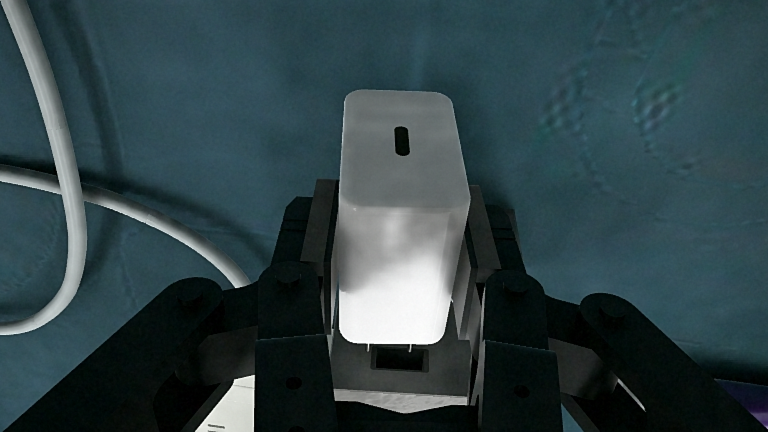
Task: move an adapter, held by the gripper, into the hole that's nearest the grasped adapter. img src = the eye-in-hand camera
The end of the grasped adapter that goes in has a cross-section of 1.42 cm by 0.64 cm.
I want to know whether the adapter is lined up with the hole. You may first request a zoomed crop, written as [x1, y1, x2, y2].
[300, 220, 470, 390]
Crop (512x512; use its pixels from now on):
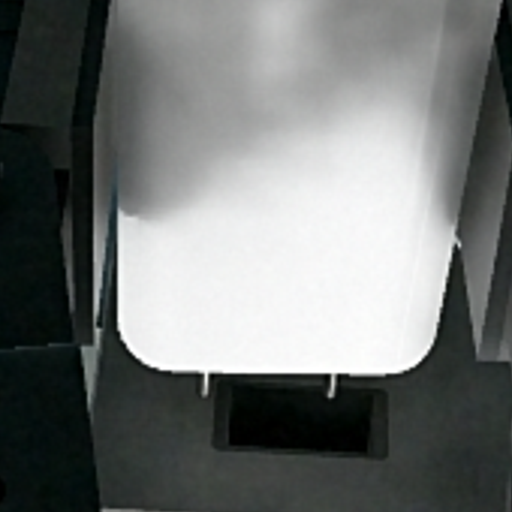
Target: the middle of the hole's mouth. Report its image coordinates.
(300, 419)
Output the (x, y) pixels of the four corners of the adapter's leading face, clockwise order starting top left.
(196, 346), (334, 348), (337, 401), (196, 399)
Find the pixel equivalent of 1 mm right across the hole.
9.9
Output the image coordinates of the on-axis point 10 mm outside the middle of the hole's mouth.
(305, 360)
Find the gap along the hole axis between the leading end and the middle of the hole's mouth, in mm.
1.6
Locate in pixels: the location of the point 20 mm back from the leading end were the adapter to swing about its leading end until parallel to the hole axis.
(273, 248)
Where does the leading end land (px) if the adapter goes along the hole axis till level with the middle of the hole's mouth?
(265, 382)
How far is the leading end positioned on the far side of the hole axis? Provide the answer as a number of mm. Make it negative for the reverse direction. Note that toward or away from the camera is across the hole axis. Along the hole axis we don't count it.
4.0
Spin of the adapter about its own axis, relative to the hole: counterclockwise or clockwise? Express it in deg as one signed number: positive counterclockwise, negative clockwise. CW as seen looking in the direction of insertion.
4
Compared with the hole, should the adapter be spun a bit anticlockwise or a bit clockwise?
clockwise
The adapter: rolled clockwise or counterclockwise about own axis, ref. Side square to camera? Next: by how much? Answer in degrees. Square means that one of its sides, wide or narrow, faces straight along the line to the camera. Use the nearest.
6° counterclockwise
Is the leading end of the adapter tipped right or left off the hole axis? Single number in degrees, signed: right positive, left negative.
-1
